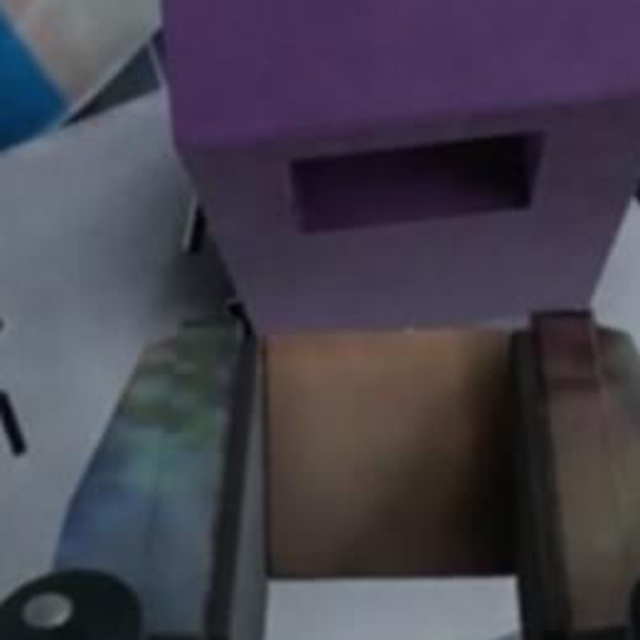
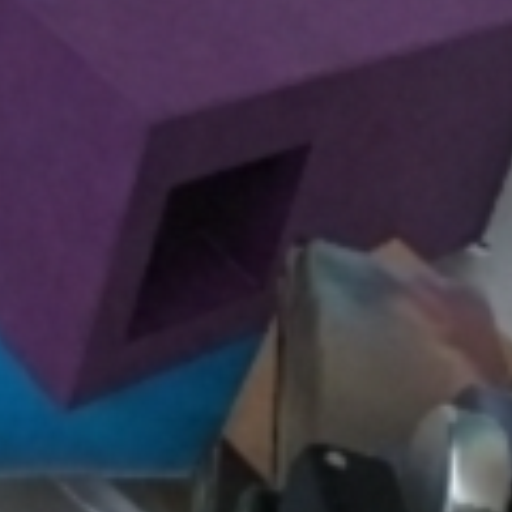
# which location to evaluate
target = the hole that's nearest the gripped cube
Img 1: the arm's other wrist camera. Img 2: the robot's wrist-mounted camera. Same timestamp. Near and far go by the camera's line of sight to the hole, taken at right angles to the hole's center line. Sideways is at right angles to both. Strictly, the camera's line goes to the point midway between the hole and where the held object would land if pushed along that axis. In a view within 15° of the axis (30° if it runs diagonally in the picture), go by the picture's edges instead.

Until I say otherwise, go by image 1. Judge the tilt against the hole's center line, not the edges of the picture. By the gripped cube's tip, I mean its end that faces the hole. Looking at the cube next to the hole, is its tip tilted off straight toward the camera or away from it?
Its tip is tilted off toward the camera.
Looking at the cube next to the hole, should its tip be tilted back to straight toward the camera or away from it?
Its tip should be tilted back away from the camera.
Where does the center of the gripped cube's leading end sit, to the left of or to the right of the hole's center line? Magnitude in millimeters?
3.7 mm left
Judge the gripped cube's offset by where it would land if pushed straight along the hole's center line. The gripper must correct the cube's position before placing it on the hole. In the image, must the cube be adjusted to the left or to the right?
To the right
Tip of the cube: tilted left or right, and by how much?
Right by 5.5°
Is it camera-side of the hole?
No.
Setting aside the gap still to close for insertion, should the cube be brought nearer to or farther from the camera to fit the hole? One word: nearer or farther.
nearer
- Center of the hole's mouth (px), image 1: (412, 186)
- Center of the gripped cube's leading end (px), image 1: (387, 344)
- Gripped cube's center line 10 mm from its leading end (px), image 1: (389, 462)
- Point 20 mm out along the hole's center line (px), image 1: (441, 420)
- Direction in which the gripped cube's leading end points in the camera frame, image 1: [-0.01, -1.00, 0.09]
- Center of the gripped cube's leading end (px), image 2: (309, 333)
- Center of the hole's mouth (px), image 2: (219, 241)
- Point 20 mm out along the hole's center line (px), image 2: (346, 363)
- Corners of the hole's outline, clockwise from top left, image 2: (170, 186), (313, 141), (262, 290), (122, 345)
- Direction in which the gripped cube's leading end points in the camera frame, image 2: [-0.68, -0.53, 0.51]
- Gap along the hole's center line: 12.4 mm
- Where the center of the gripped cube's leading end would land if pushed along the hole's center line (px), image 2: (233, 259)
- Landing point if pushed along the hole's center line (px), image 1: (371, 203)
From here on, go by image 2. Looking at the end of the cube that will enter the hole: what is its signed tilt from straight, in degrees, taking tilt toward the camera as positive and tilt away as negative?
7.7°
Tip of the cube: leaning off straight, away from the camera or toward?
Toward
